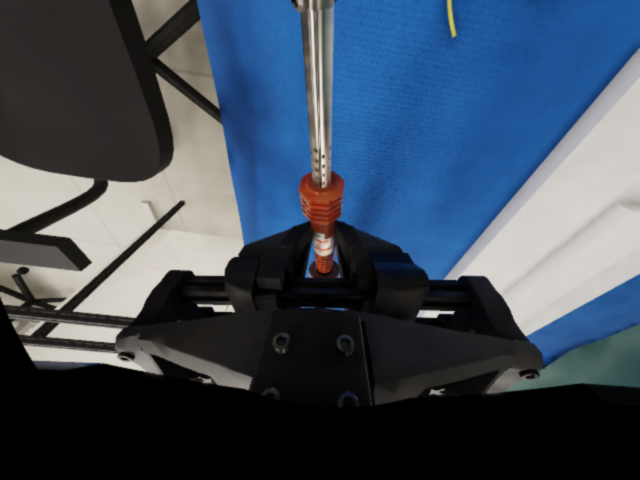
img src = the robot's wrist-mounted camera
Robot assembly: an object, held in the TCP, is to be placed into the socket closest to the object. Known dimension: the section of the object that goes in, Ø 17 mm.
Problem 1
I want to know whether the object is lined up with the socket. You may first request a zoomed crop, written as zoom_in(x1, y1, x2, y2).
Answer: zoom_in(270, 190, 370, 290)
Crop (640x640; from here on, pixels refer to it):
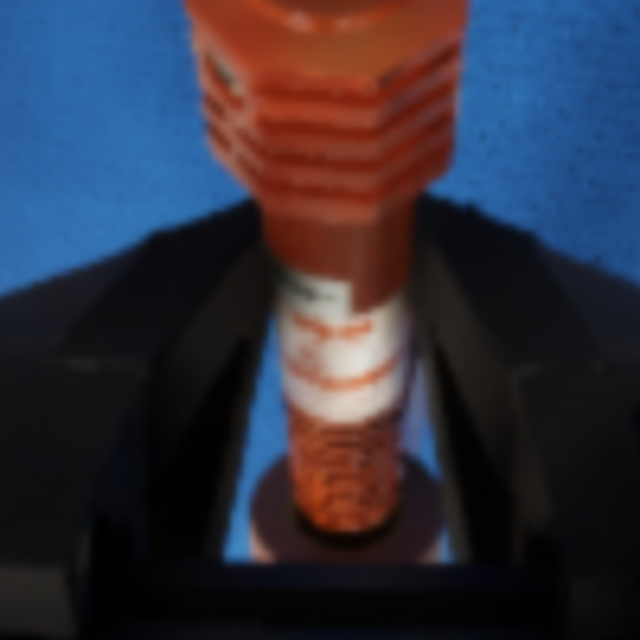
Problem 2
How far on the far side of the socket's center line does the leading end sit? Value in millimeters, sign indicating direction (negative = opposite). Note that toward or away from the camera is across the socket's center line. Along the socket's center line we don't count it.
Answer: 0.6
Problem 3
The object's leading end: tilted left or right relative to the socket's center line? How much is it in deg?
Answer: 1° right
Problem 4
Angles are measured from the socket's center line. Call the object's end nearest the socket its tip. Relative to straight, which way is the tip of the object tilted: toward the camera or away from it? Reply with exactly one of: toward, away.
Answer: away
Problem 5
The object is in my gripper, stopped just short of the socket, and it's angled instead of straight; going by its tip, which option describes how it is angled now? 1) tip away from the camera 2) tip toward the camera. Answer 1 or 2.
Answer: 1
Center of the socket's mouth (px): (346, 505)
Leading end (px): (347, 484)
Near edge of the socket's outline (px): (347, 550)
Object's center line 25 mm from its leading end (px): (344, 412)
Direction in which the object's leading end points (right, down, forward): [0.03, 0.53, 0.85]
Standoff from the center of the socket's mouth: 4.3 mm
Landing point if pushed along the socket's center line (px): (347, 502)
